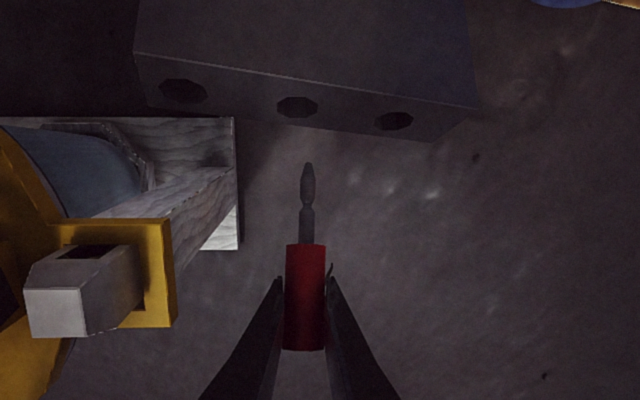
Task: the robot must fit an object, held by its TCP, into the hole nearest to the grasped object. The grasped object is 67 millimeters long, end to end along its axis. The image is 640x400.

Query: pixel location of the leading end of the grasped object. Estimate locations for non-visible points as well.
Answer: (308,162)
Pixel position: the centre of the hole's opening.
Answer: (297,108)
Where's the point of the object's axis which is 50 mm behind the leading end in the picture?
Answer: (304,296)
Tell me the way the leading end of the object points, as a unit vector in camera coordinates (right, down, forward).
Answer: [0.02, -0.97, 0.26]
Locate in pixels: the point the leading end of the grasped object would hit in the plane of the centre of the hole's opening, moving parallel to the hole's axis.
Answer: (308,121)
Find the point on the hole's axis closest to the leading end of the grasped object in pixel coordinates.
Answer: (296,152)
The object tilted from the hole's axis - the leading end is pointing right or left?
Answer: Right
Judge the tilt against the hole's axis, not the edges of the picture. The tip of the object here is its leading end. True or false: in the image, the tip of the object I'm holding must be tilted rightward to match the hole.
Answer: False
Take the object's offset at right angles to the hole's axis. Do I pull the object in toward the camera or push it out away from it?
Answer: Pull it in toward the camera, 10.3 mm.
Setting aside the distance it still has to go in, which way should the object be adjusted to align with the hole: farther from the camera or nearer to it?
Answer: Nearer
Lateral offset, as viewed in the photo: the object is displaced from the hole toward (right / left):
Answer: Right
